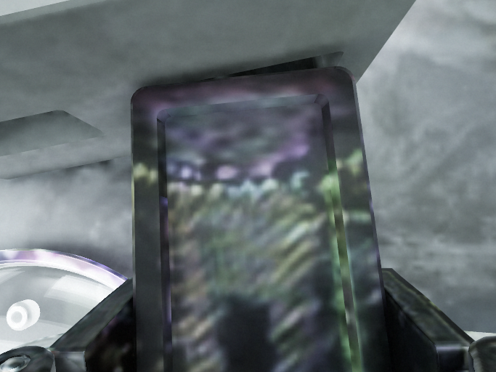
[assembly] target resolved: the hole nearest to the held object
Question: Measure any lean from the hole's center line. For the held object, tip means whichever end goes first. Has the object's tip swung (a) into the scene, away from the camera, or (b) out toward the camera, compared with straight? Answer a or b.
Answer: a
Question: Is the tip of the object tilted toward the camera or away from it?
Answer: away
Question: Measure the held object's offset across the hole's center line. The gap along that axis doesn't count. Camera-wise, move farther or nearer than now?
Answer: Farther
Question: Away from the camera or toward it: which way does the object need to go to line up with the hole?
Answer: away
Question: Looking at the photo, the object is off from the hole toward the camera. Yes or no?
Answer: Yes
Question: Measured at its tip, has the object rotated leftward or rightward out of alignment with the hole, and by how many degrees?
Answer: Rightward, 6.1°
